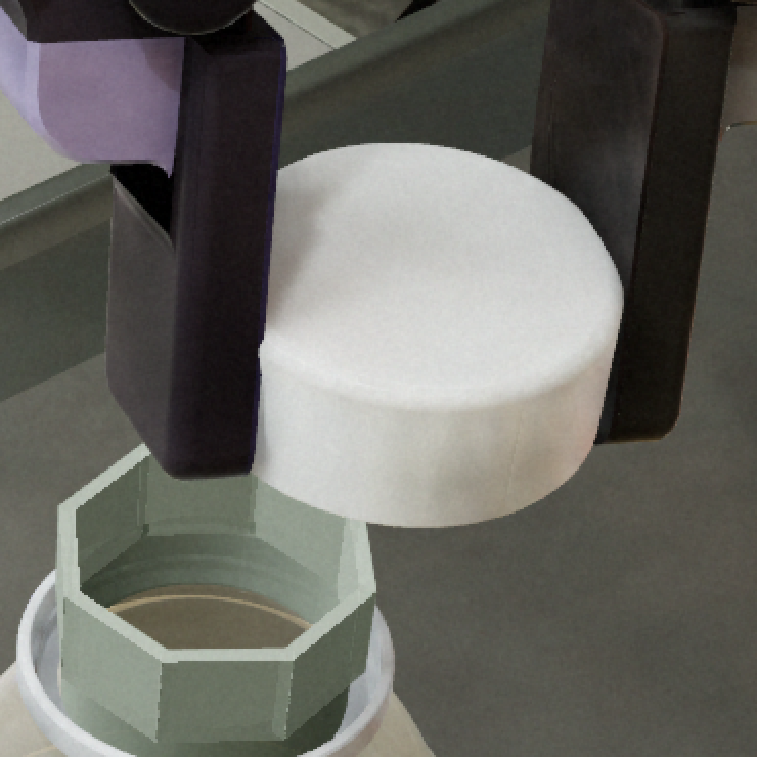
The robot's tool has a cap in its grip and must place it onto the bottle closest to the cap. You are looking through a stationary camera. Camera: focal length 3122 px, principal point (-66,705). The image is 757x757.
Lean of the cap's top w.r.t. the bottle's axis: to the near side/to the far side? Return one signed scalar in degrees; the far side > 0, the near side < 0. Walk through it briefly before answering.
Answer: If it were straight, the cap would be seen about 49° from end-on
It's seen about 49° from end-on
Its top leans 49 - 49 = 0°
=> 0
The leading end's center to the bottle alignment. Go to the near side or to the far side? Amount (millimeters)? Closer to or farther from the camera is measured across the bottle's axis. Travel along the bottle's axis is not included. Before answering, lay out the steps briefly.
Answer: Leading end at (397,390), bottle at (216,546)
Gap along the axis ≈ 12.4 mm
Pushed straight on, it lands at (380,496)
Its miss has a component of 69.8 px to the far side
Scale that way ≈ 7.94 px/mm
Offset = 69.8 / 7.94 = 8.8 mm
=> Near side, 8.8 mm
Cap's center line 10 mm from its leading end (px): (412,300)
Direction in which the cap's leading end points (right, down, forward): [-0.02, 0.68, 0.74]
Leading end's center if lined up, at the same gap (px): (228,440)
